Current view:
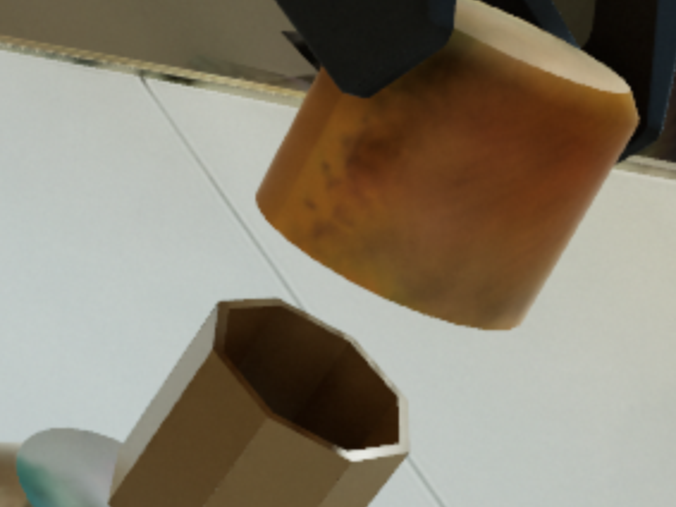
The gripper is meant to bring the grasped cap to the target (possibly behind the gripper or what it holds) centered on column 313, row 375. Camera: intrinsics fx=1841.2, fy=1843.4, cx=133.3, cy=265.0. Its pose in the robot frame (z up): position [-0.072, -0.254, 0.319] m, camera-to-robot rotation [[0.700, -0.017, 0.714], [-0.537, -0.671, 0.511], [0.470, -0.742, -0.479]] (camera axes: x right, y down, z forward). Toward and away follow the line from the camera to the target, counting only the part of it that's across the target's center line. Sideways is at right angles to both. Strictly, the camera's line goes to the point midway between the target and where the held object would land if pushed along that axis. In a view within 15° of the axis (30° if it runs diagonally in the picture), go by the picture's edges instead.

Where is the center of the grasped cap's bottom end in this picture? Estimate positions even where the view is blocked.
(389, 254)

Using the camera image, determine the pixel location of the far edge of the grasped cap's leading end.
(414, 224)

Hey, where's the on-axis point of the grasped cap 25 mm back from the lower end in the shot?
(486, 59)

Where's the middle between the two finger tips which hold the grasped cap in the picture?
(506, 119)

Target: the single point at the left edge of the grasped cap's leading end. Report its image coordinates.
(259, 188)

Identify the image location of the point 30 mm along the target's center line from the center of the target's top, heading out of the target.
(453, 181)

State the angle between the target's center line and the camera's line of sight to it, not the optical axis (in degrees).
62 degrees

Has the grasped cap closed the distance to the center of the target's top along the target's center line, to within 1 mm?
no

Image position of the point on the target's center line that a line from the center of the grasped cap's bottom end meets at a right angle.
(389, 269)

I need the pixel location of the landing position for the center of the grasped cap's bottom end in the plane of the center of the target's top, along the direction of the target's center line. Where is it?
(314, 359)

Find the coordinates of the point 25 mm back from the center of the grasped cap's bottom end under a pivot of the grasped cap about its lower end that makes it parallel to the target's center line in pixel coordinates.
(512, 83)

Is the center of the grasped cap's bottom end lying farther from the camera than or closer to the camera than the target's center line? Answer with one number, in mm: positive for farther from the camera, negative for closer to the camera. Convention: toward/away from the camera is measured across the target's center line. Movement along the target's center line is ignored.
3.5

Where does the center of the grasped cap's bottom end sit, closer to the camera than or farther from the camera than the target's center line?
farther

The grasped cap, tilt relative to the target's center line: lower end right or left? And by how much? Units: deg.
right, 9 degrees

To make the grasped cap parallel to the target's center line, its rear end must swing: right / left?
right

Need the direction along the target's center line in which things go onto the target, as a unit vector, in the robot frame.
[0.00, 0.00, -1.00]

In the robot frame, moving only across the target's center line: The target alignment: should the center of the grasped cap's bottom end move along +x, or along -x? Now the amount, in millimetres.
-x, 2.6 mm

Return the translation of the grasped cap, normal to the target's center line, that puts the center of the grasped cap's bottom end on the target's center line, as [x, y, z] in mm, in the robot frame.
[-2.6, -2.6, 0.0]

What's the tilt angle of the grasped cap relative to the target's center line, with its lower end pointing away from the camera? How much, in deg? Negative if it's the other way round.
-8

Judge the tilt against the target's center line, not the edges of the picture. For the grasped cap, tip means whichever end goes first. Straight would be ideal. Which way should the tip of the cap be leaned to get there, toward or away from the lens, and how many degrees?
Away from the lens, 8°

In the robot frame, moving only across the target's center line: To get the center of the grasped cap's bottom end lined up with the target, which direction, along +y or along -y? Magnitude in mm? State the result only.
-y, 2.6 mm
